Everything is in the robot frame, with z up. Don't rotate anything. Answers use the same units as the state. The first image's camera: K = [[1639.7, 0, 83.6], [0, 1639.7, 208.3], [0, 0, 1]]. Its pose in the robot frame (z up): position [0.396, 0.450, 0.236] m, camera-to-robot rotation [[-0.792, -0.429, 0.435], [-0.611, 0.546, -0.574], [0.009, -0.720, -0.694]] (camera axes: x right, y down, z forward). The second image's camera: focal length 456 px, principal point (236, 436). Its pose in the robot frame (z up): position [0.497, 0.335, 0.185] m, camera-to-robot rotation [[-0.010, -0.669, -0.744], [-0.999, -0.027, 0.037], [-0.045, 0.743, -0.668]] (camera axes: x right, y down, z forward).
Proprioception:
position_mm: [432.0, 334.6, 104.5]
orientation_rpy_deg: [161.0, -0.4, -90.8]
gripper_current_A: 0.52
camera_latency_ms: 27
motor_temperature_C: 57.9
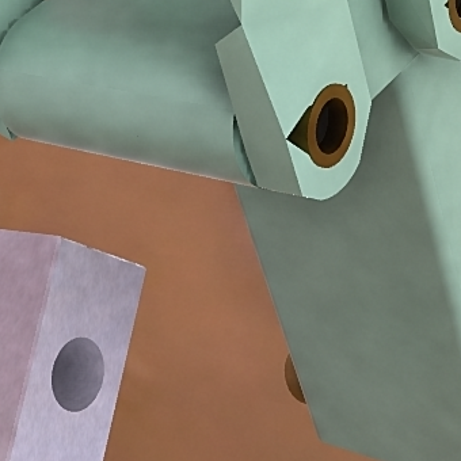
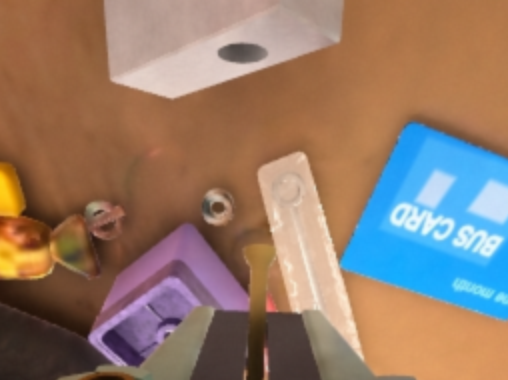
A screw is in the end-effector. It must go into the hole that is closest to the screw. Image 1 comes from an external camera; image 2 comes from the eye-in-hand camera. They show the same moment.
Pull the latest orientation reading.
[161.0, -0.4, -90.8]

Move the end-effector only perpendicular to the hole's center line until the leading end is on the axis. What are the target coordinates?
[430.7, 339.1, 101.8]
